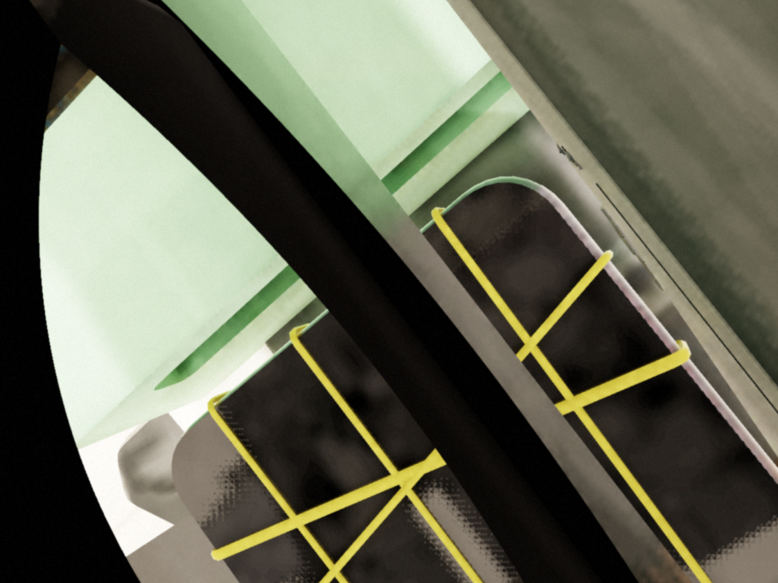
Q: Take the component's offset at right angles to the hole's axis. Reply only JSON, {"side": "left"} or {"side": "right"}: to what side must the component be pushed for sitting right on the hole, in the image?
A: {"side": "right"}
